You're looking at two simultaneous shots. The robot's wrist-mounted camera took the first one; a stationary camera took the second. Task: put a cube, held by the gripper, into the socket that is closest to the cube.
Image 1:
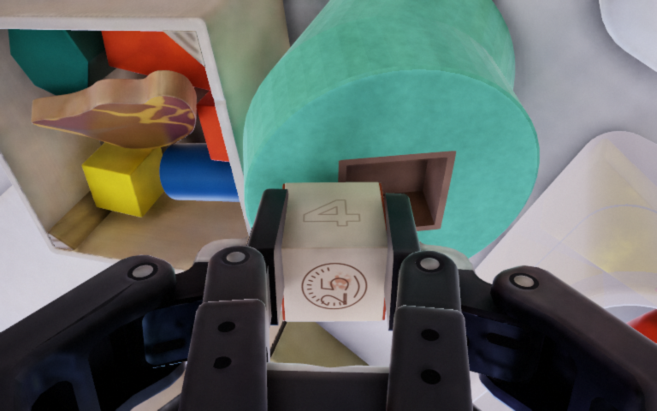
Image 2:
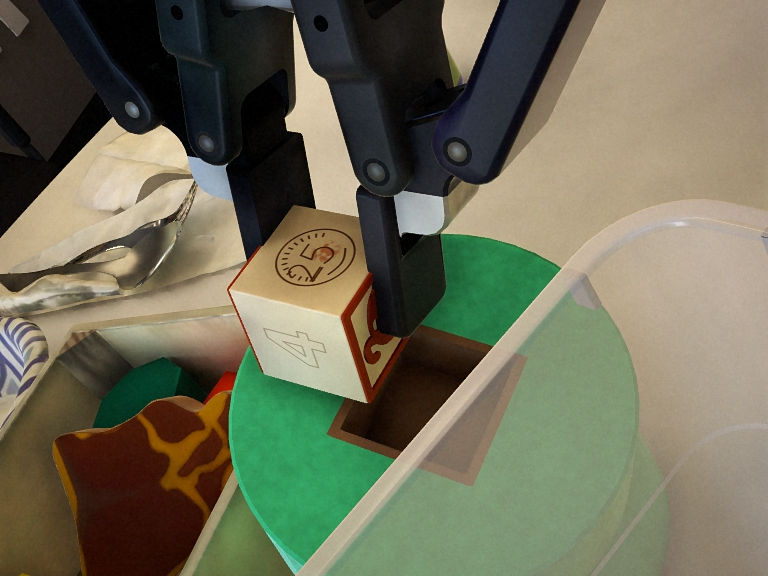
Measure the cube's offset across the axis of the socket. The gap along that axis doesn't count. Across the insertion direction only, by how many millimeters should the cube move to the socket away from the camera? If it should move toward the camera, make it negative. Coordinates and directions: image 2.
-14.7 mm
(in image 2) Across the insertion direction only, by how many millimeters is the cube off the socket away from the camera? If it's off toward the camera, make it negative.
+14.7 mm
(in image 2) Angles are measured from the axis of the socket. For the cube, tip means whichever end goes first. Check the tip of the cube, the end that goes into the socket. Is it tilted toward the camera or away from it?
Toward the camera
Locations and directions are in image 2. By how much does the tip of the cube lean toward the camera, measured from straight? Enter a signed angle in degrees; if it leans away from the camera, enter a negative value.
10°
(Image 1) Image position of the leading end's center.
(331, 219)
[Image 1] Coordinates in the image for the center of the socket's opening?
(393, 197)
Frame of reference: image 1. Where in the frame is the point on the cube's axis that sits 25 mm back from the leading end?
(332, 274)
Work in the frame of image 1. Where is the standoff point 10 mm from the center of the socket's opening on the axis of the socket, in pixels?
(399, 218)
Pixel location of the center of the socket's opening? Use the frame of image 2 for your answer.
(428, 395)
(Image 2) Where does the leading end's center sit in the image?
(343, 344)
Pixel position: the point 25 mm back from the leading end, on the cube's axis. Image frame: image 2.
(318, 270)
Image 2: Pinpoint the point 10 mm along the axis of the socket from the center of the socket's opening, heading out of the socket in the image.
(423, 374)
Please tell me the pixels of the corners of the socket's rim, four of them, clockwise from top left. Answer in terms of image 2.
(393, 324), (515, 361), (467, 474), (339, 429)
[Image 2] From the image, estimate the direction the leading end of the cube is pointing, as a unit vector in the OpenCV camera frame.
[0.19, 0.69, 0.70]
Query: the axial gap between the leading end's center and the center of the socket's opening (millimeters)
9.0 mm
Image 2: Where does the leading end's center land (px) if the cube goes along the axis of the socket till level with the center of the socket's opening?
(350, 363)
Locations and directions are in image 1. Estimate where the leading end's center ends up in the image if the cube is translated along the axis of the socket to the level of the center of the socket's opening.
(328, 199)
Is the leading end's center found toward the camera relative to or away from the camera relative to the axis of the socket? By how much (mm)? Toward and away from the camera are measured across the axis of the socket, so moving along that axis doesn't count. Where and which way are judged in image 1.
Toward, 5.8 mm
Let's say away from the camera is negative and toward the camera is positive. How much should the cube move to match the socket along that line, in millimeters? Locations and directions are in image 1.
-5.8 mm
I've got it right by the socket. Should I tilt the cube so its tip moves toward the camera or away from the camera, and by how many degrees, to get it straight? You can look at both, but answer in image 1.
Tip toward the camera, 9°
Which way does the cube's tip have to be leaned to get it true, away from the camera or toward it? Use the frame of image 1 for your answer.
Toward
